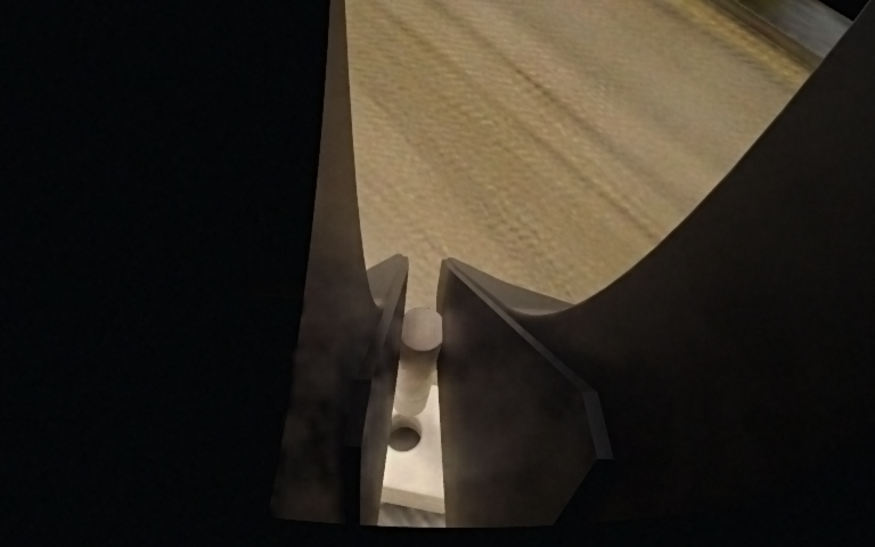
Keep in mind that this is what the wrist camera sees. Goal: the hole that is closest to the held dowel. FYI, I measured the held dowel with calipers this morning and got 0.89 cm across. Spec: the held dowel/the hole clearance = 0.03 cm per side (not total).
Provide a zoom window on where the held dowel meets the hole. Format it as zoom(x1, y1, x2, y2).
zoom(330, 340, 470, 480)
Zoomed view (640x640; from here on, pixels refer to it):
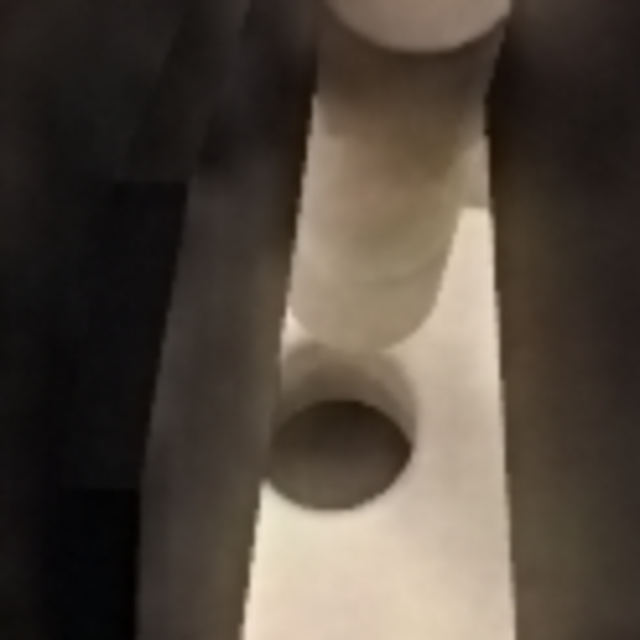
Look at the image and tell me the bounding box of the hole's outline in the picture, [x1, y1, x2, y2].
[242, 333, 420, 511]
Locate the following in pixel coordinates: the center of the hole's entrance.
(331, 421)
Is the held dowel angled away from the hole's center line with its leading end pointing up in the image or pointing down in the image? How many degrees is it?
up, 1 degree
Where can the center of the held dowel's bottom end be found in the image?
(360, 274)
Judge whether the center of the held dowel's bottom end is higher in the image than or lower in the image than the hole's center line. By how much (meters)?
higher, 0.0054 m
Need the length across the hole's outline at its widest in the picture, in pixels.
181 px
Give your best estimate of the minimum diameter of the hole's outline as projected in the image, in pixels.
175 px
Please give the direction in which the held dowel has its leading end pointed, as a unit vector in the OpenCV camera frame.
[-0.09, 0.45, 0.89]
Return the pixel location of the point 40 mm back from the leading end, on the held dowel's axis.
(407, 17)
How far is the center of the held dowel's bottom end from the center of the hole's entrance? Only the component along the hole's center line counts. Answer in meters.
Unclear from nearly end-on: about 0.0000 to 0.0160 m. A look from the side would help.
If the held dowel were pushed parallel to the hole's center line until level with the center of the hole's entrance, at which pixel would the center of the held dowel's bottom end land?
(364, 329)
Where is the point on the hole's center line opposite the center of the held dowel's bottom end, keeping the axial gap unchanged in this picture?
(325, 371)
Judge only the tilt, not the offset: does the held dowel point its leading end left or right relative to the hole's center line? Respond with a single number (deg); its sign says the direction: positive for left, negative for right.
4
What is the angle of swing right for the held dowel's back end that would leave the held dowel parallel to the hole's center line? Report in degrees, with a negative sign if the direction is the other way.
-4
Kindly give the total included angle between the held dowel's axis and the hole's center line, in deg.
4 degrees
